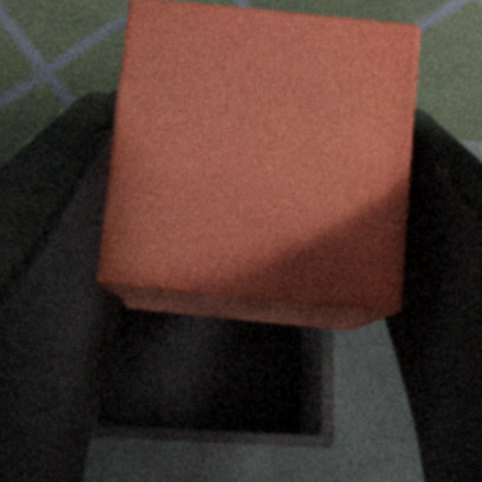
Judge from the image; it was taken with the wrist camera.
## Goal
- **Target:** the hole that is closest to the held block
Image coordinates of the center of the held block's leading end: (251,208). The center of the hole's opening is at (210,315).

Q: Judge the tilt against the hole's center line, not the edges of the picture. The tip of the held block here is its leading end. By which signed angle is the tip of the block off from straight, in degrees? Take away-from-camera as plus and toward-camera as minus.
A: +9.5°
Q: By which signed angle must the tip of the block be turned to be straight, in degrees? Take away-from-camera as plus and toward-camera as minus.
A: -9.5°
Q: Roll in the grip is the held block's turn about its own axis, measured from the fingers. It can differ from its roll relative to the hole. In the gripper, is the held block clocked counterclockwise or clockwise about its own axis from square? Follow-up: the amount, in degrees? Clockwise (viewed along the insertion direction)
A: 2.5° clockwise
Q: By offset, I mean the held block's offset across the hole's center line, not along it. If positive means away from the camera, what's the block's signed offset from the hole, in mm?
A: +16.5 mm
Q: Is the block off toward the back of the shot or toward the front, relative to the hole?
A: Toward the back
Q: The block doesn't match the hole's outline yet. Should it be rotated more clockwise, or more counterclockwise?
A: It should be rotated more counterclockwise.
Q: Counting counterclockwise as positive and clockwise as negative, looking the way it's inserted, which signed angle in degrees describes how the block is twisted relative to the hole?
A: -3.1°
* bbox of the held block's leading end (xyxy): [125, 91, 371, 331]
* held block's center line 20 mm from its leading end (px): (256,178)
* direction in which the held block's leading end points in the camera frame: [-0.01, 0.17, 0.99]
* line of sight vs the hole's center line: 13.5°
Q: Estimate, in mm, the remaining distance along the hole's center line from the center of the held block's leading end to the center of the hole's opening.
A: Unclear from nearly end-on: about 1 to 15 mm. A side view would settle it.
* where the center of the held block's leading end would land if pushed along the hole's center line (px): (246,225)
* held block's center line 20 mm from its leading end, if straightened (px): (266,157)
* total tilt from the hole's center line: 9.6°
